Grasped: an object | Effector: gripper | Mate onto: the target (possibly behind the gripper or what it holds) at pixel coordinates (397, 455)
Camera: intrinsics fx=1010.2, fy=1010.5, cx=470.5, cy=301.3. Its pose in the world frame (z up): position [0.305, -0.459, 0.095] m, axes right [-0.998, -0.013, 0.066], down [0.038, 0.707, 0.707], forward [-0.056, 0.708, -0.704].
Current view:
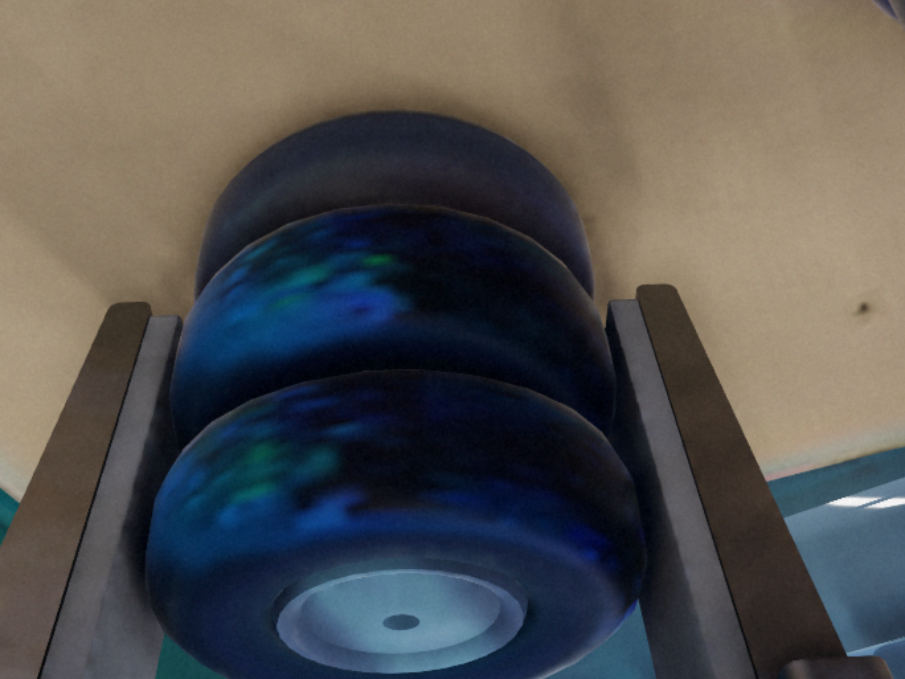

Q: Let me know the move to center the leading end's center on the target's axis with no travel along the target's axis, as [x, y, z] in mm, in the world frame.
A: [0.2, -1.5, 0.0]
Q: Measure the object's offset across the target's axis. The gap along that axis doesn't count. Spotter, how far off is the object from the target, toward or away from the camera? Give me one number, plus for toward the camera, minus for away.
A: -1.5 mm
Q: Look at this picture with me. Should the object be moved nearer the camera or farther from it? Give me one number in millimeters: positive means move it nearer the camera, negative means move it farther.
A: +1.5 mm
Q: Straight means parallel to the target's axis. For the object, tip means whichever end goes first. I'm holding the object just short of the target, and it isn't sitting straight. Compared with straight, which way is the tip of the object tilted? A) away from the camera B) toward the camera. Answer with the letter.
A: B
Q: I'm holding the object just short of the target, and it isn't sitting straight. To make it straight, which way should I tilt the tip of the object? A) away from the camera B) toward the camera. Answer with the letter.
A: A
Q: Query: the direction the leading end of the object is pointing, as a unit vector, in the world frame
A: [-0.01, -0.06, -1.00]
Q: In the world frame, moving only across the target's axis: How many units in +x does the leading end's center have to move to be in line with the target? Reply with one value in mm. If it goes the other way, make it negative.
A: +0.2
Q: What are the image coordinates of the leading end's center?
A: [400, 487]
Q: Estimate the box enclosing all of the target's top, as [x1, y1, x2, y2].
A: [187, 313, 599, 562]
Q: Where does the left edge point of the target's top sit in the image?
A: [188, 461]
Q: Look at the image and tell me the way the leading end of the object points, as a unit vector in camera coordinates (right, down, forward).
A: [-0.06, -0.75, 0.66]
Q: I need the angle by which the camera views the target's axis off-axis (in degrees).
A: 54 deg
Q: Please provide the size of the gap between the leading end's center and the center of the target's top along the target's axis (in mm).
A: 2.6 mm
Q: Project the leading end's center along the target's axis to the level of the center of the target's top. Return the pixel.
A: [399, 464]
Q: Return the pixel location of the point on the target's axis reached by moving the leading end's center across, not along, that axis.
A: [397, 478]
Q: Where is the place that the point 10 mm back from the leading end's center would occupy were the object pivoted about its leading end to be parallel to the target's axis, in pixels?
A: [402, 581]
